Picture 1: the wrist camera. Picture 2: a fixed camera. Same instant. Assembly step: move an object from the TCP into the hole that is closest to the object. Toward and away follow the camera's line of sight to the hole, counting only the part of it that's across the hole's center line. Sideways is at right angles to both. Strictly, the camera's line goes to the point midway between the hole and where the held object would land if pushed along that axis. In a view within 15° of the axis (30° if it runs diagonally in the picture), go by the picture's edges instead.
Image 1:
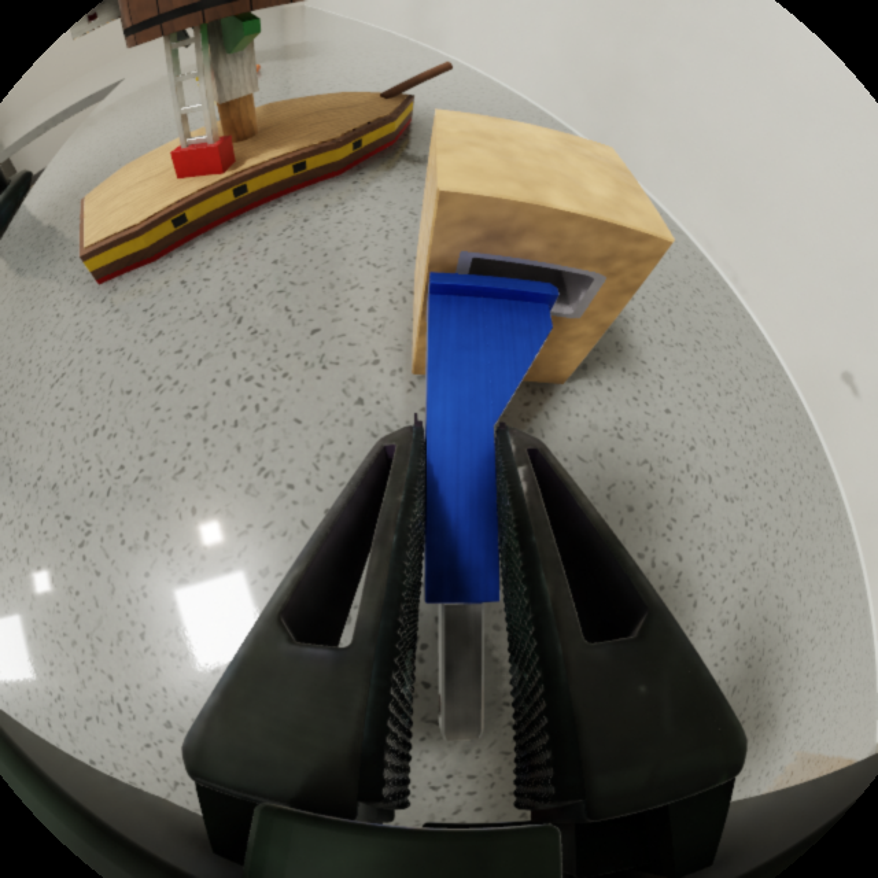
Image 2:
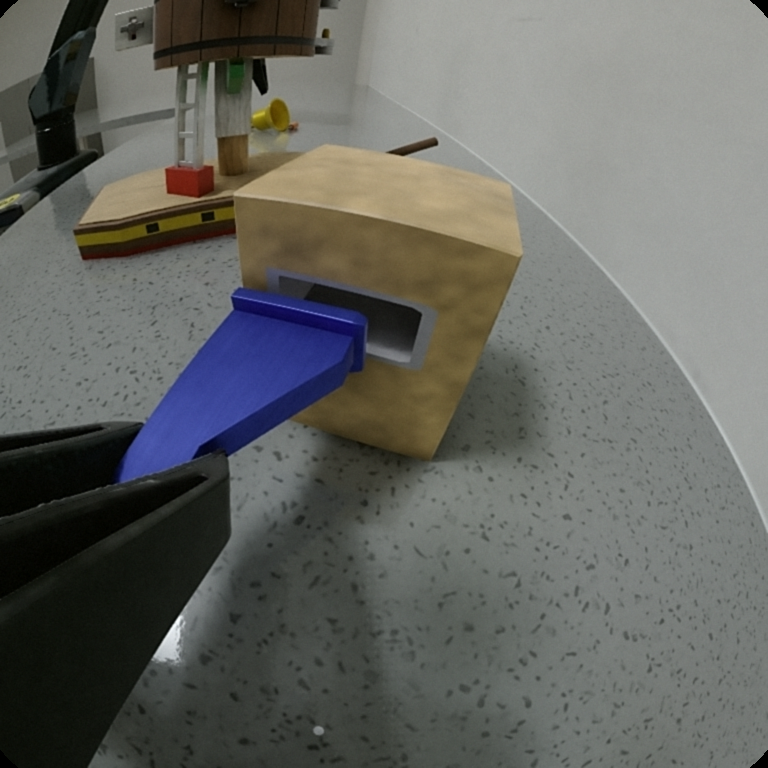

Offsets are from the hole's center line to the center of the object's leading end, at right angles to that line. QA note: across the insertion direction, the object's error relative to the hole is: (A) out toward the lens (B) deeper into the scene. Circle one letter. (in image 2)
B
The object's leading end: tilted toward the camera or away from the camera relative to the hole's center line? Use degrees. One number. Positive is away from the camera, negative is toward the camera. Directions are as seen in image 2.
-1
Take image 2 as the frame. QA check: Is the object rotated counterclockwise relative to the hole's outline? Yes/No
Yes
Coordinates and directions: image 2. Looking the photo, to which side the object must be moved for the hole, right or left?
Right
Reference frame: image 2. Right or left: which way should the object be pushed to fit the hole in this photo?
It should be pushed to the right.
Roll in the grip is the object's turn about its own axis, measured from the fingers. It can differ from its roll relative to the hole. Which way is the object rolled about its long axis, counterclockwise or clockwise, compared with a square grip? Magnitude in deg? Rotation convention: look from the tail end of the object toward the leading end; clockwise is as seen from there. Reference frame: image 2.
Clockwise, 7°
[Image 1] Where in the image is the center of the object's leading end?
[490, 296]
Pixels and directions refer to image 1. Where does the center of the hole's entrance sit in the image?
[528, 287]
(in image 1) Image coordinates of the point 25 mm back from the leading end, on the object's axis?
[497, 377]
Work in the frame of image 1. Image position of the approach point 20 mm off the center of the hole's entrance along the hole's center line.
[539, 347]
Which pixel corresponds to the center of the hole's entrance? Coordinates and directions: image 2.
[345, 320]
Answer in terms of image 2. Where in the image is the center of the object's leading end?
[301, 324]
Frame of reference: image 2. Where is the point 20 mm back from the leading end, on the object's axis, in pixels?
[262, 385]
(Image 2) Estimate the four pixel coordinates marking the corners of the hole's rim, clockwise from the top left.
[278, 275], [423, 310], [408, 364], [281, 329]
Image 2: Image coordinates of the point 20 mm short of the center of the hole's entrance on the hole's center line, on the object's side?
[312, 381]
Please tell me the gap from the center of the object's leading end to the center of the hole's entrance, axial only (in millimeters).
2.3 mm
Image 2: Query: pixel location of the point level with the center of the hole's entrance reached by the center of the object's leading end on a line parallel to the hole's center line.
[305, 319]
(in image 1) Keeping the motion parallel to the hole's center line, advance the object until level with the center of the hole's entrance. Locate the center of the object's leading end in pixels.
[489, 290]
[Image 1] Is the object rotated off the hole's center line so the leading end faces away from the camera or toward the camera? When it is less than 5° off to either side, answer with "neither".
neither
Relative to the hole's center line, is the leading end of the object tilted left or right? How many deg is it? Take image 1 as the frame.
Right, 1°
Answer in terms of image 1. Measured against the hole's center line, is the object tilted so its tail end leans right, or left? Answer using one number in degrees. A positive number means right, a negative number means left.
-1
